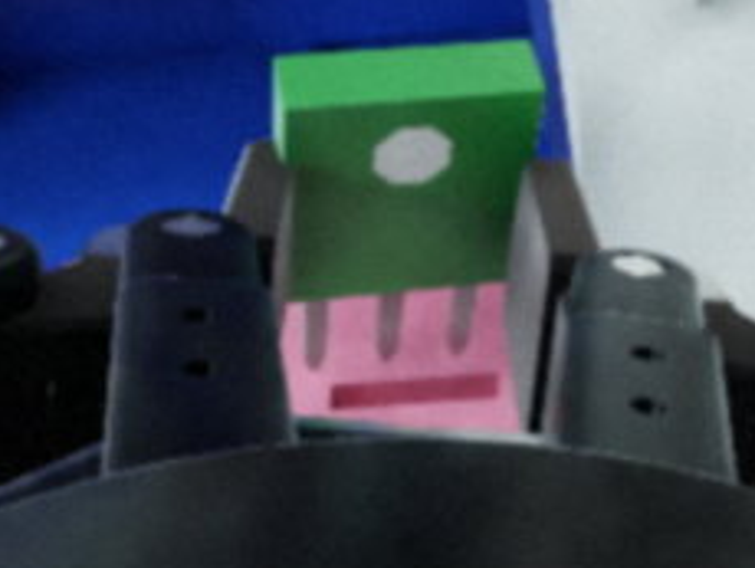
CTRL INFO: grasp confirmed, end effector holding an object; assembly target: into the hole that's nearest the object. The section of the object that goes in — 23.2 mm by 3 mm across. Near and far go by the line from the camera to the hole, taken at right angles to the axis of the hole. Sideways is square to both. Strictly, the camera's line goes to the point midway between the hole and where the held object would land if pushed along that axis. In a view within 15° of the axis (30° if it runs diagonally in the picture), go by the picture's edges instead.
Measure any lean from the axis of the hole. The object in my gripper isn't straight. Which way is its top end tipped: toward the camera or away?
Away from the camera.
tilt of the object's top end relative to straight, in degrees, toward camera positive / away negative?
-5°
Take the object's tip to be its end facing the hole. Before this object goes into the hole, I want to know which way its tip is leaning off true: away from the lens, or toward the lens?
Toward the lens
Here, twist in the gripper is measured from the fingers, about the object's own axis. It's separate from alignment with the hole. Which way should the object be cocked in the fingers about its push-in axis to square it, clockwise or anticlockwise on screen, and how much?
clockwise, 13°
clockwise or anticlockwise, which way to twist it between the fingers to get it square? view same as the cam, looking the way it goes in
clockwise
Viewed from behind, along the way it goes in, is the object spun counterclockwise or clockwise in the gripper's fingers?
counterclockwise
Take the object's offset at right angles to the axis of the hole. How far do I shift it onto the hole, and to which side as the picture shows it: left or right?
2.0 mm to the right
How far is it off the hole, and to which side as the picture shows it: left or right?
2.0 mm to the left
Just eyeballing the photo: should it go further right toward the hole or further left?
It should go further right.
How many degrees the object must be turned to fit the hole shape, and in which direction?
11° clockwise
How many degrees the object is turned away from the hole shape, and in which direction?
11° counterclockwise
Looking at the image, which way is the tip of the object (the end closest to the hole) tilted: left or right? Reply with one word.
left
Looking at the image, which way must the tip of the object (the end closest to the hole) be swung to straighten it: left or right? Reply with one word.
right
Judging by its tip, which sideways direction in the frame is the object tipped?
Left
